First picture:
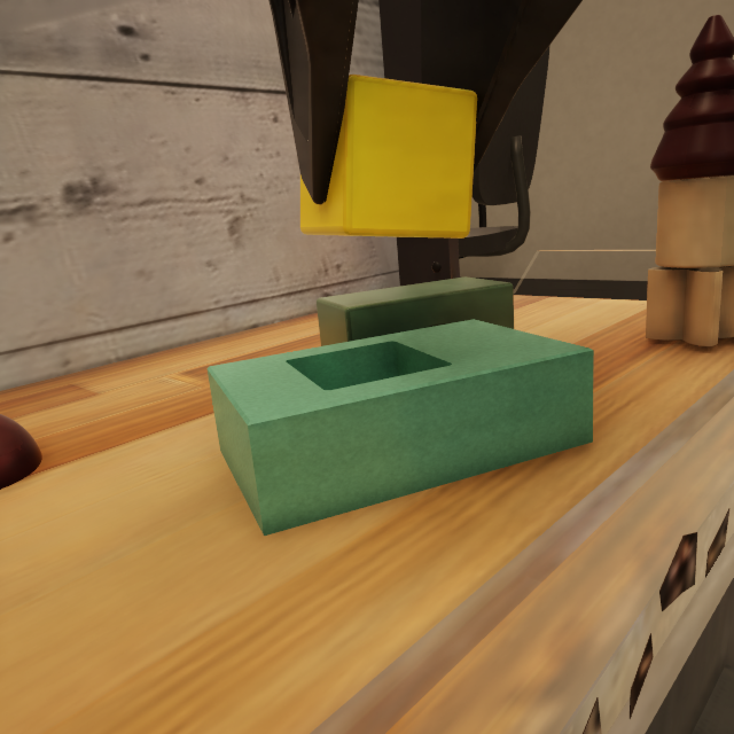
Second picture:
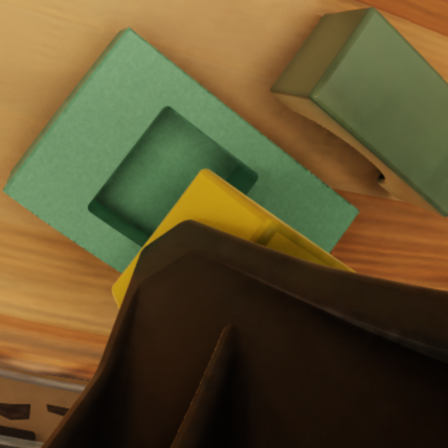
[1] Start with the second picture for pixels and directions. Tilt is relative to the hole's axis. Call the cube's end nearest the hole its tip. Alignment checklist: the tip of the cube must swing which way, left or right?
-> right

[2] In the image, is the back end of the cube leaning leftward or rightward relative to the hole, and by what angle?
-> Rightward, 6°

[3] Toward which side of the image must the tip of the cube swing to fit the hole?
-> Right

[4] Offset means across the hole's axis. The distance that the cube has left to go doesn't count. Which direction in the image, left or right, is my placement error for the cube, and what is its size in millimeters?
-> Right, 1 mm

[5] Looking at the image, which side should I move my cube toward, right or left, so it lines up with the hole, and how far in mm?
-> Left, 1 mm

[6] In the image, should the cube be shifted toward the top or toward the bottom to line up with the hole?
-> Toward the top

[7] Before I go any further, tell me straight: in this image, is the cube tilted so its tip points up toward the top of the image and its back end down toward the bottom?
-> Yes
